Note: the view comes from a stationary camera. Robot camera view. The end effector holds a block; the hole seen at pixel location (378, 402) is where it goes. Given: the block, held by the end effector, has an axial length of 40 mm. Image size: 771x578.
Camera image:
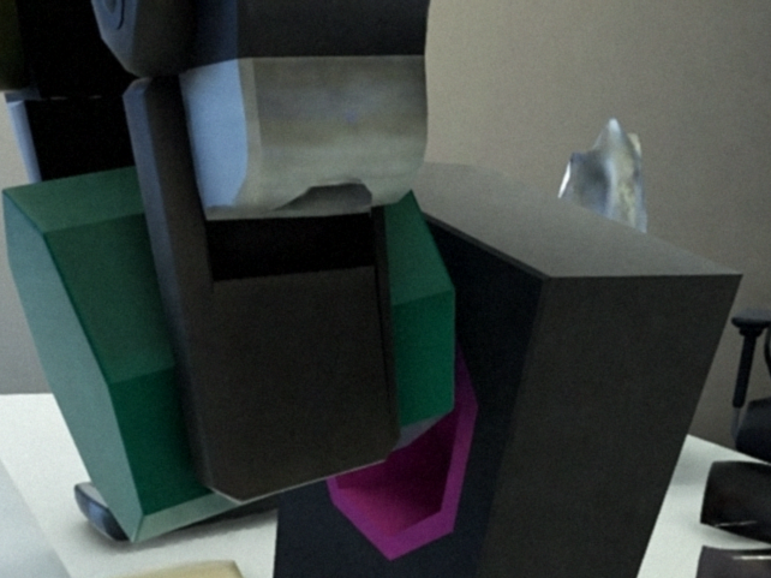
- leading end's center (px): [375, 297]
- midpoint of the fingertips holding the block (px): [230, 436]
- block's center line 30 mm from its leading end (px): [155, 357]
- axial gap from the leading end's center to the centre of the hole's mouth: 10 mm
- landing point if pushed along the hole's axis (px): [439, 295]
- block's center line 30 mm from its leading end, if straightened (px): [148, 304]
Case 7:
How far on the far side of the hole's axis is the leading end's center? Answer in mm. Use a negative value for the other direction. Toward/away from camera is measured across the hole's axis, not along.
-19
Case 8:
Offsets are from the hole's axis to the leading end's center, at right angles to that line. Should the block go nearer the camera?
No
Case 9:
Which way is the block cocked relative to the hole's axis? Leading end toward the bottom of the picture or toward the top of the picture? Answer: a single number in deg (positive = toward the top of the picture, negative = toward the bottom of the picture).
11
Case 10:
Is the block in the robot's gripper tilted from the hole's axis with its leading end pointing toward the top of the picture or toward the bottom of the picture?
up
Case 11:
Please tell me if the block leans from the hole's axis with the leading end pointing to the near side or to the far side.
near side
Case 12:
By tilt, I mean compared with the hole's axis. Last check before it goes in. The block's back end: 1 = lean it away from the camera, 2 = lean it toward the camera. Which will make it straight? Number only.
2
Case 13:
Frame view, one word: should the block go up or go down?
down
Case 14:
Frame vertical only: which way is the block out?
Toward the top
